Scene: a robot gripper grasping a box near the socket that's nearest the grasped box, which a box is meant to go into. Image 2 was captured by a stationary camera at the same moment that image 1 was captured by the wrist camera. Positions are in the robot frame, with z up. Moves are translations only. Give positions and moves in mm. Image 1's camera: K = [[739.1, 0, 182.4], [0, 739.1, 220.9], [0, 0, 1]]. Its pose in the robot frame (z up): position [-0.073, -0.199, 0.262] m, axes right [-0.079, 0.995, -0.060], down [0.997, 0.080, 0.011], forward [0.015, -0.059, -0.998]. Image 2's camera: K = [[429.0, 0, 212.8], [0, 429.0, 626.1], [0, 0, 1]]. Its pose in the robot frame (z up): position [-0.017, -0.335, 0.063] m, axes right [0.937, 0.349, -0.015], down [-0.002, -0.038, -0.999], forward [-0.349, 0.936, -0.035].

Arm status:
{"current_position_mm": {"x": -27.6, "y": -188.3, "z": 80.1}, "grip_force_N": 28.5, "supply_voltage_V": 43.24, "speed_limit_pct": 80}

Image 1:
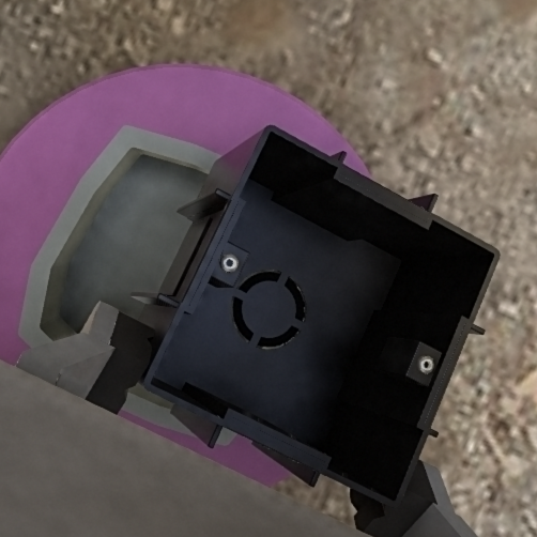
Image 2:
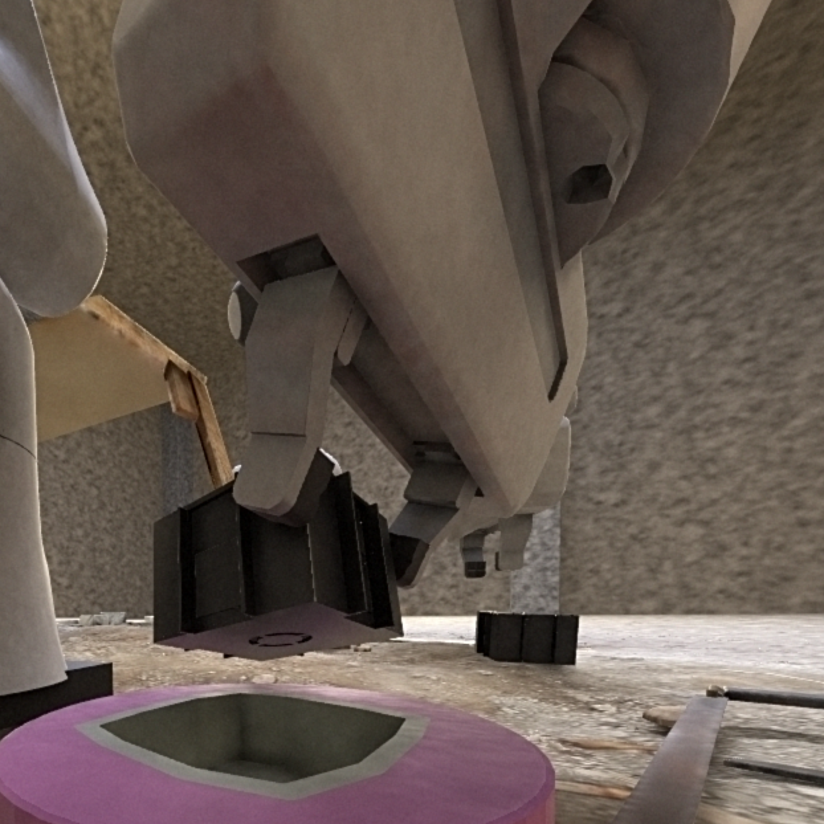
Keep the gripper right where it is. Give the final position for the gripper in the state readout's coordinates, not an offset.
{"x": -27.6, "y": -188.3, "z": 80.1}
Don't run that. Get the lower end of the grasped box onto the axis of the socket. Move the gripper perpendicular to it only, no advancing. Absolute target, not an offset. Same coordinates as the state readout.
{"x": -29.8, "y": -216.1, "z": 80.1}
